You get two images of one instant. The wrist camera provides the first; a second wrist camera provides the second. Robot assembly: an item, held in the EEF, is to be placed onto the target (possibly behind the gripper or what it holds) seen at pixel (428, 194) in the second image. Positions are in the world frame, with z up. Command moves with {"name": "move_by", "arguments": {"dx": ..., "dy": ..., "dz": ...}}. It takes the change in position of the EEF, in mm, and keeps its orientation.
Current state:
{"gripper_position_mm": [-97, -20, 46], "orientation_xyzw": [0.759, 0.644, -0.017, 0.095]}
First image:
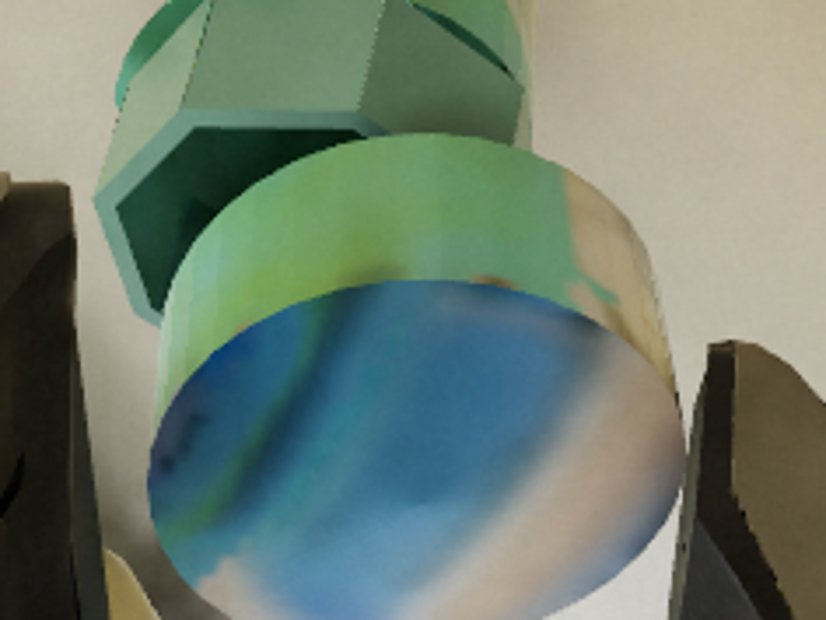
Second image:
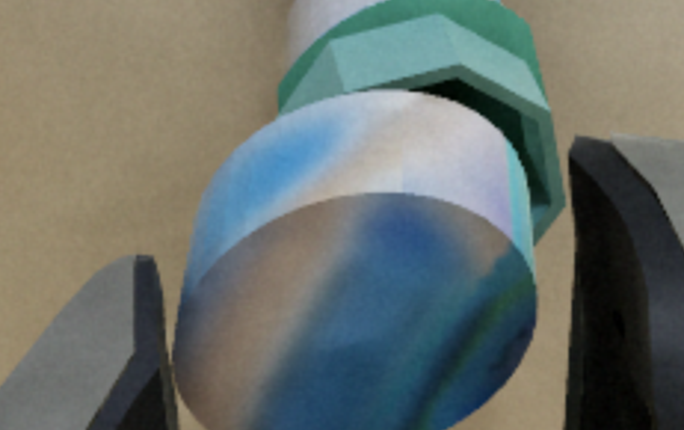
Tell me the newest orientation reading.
[0.759, 0.644, -0.017, 0.095]

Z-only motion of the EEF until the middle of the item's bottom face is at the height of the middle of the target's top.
{"name": "move_by", "arguments": {"dx": 0, "dy": 0, "dz": -5}}

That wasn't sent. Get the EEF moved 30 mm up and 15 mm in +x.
{"name": "move_by", "arguments": {"dx": 15, "dy": 0, "dz": 30}}
